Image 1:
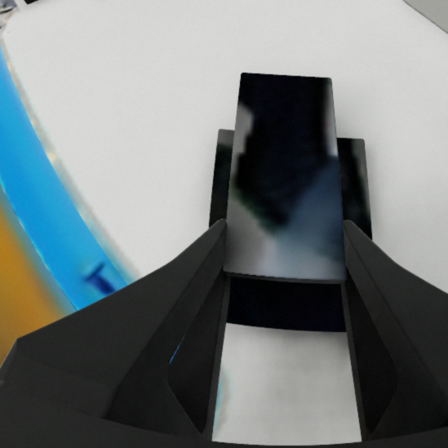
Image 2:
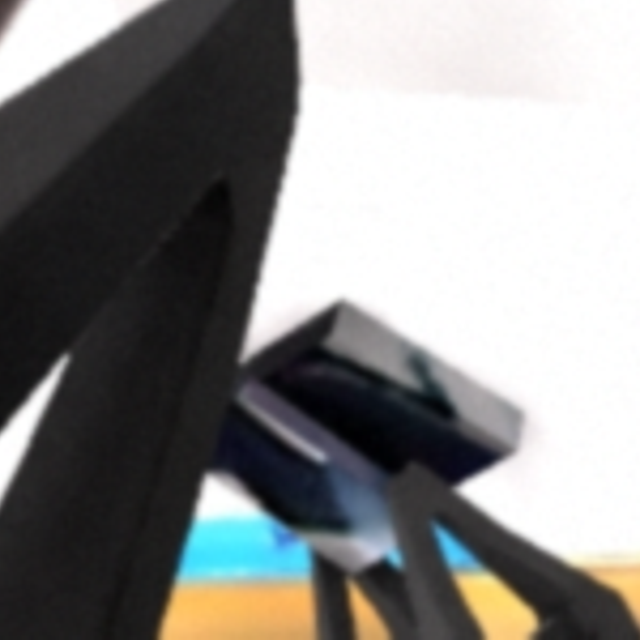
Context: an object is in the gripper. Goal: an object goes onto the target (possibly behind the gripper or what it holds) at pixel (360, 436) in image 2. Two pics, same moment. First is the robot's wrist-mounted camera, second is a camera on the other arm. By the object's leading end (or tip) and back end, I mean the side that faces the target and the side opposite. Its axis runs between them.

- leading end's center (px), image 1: (285, 173)
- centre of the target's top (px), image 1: (289, 227)
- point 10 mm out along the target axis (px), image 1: (288, 221)
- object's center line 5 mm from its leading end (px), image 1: (285, 166)
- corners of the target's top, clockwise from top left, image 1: (218, 128), (365, 131), (376, 331), (198, 326)
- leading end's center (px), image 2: (306, 465)
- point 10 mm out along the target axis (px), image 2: (353, 466)
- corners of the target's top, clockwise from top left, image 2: (201, 419), (324, 331), (517, 453), (393, 532)
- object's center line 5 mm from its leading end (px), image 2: (300, 480)
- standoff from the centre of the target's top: 16.7 mm
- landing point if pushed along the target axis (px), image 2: (320, 415)
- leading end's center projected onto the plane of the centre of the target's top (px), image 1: (286, 188)
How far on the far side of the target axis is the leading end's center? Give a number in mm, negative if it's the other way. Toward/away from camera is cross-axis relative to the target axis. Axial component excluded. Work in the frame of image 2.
-6.4
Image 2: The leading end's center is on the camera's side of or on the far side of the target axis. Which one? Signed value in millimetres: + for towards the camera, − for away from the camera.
+6.4
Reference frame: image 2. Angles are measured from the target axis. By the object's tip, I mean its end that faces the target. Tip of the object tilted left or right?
Right
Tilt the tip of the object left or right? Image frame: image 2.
Left
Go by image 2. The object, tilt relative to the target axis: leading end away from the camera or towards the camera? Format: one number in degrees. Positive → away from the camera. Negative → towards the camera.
+3
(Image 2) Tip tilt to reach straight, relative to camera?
3° toward the camera.
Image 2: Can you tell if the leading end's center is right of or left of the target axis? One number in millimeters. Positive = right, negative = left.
-13.6
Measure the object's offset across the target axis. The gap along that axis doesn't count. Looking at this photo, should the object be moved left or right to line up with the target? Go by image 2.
It should be moved right.
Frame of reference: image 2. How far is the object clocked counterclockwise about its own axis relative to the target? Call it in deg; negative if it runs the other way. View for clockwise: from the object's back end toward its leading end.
+1
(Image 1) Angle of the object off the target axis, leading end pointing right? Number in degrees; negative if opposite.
-1
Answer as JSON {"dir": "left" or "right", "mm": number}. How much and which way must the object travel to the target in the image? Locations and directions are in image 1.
{"dir": "right", "mm": 1.1}
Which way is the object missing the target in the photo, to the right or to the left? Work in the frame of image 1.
It's missing it to the left.
